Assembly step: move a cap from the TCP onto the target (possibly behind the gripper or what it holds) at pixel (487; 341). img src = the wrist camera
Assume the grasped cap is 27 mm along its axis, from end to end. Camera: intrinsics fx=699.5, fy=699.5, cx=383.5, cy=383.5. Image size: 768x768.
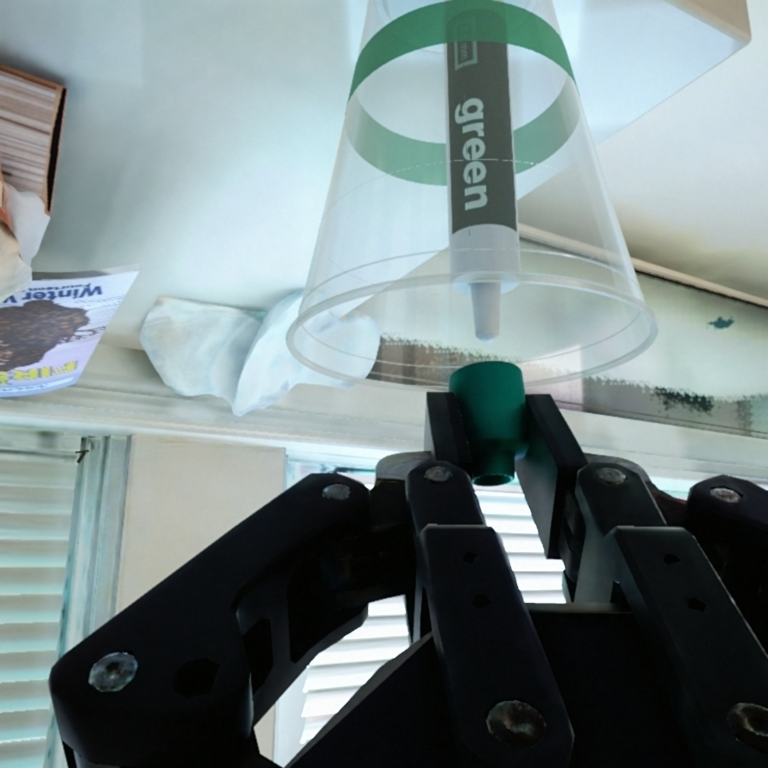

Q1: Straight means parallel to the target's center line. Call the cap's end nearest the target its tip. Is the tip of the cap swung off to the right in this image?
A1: No.
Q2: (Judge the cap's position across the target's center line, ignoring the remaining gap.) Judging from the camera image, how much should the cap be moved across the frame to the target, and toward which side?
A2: 1.0 mm toward the right
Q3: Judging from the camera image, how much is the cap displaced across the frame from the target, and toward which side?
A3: 1.0 mm toward the left
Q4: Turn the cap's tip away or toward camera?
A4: toward
